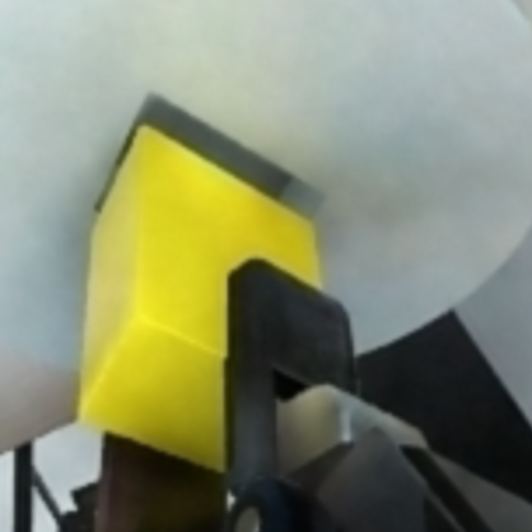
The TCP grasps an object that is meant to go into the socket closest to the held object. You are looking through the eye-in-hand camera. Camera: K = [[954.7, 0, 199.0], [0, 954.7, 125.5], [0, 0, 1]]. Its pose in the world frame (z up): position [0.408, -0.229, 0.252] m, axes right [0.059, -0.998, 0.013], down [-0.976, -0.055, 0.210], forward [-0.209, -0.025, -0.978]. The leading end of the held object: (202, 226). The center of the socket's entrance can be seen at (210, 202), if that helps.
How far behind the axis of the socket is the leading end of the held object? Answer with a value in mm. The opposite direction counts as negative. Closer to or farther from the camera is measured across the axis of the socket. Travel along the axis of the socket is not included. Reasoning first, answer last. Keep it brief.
Leading end at (202, 226), socket at (210, 202)
Gap along the axis ≈ 2.2 mm
Pushed straight in, it lands at (201, 216)
Its miss has a component of 13.9 px away from the viewer
Scale that way ≈ 3.63 px/mm
Offset = 13.9 / 3.63 = 3.8 mm
=> +3.8
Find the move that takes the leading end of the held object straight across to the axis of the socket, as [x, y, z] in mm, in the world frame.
[3.4, -1.2, 2.0]
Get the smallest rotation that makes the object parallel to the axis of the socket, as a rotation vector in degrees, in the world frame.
[1, -1, 1]
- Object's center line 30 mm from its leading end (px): (207, 369)
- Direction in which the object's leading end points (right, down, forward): [-0.02, -0.68, 0.73]
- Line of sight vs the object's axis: 49°
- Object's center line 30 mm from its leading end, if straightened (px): (210, 372)
